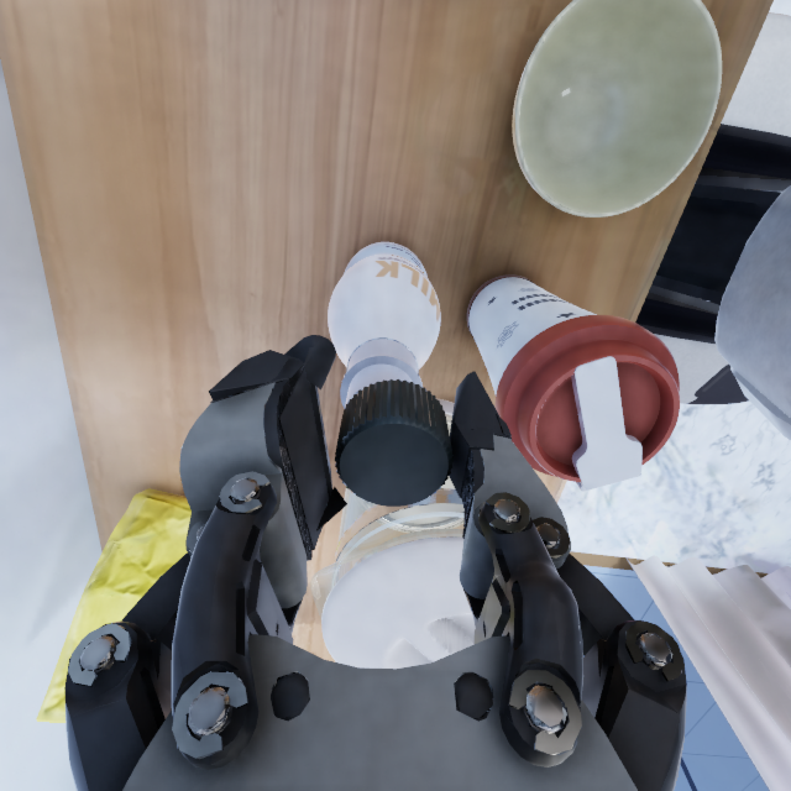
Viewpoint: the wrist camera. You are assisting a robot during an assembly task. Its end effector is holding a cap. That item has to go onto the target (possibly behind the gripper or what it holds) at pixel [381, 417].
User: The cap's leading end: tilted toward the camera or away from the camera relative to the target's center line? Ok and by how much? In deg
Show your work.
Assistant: If it were straight, the cap would be seen about 31° from end-on
It's seen about 36° from end-on
Its tail end leans 36 - 31 = 5° away from the camera, so its leading end points toward the camera
So: 5° toward

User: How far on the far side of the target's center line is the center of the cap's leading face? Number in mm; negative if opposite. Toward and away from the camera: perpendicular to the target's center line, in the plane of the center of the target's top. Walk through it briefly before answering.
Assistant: Leading end at (394, 424), target at (381, 417)
Gap along the axis ≈ 17.8 mm
Pushed straight on, it lands at (393, 397)
Its miss has a component of 20.5 px toward the camera
Scale that way ≈ 2.57 px/mm
Offset = 20.5 / 2.57 = 8.0 mm
So: -8.0

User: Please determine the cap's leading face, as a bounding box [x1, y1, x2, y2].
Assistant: [342, 379, 446, 464]

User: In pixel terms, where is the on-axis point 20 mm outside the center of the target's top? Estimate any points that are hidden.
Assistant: (380, 450)

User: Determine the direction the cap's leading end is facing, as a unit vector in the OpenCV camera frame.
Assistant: [0.00, -0.53, 0.85]
